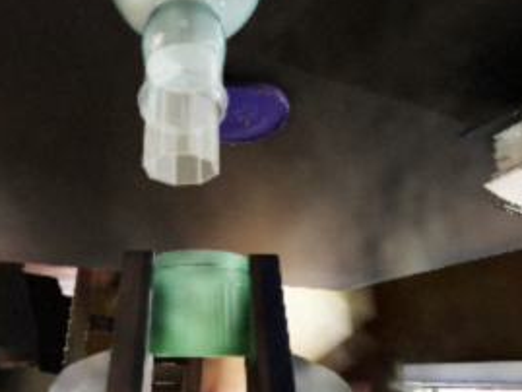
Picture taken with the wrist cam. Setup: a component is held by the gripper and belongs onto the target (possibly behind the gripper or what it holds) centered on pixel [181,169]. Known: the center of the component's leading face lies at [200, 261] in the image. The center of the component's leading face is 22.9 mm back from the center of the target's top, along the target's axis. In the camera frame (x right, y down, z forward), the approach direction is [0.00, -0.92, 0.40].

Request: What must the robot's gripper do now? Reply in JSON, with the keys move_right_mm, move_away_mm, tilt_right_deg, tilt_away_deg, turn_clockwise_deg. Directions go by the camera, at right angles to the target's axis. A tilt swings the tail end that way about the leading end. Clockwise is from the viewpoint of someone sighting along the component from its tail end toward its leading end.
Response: {"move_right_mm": -5.0, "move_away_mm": -6.6, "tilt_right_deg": 0, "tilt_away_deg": -1, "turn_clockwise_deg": 0}
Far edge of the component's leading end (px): [199, 271]
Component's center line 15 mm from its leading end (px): [199, 322]
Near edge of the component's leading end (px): [201, 249]
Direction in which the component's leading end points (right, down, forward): [0.01, -0.92, 0.39]
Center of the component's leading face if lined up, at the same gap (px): [180, 254]
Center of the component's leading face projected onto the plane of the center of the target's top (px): [200, 180]
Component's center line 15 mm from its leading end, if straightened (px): [200, 322]
